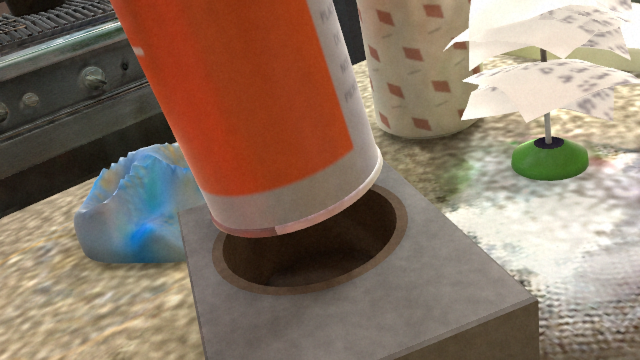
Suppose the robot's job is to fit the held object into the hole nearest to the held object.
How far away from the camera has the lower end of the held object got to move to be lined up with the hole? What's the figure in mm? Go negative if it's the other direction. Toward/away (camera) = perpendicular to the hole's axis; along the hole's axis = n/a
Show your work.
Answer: Leading end at [296, 184], hole at [308, 228]
Gap along the axis ≈ 17.9 mm
Pushed straight in, it lands at [306, 224]
Its miss has a component of 4.3 px farther from the camera
Scale that way ≈ 1.41 px/mm
Offset = 4.3 / 1.41 = 3.0 mm
Answer: -3.0

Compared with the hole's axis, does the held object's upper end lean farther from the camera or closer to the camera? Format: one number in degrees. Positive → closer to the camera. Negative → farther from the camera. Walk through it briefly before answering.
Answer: If it were straight, the held object would be seen about 62° from end-on
It's seen about 64° from end-on
Its upper end leans 64 - 62 = 2° farther from the camera, so its leading end points closer to the camera
Answer: -2

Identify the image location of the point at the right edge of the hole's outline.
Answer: [393, 207]

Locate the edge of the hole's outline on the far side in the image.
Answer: [298, 188]

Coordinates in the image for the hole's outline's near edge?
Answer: [322, 282]

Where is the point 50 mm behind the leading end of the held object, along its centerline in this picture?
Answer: [246, 55]

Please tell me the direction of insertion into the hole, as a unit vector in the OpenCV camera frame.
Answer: [0.20, 0.86, 0.47]

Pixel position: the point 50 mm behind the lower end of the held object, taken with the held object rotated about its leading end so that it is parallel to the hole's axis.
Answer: [262, 52]

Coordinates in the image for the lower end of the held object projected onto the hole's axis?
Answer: [298, 188]
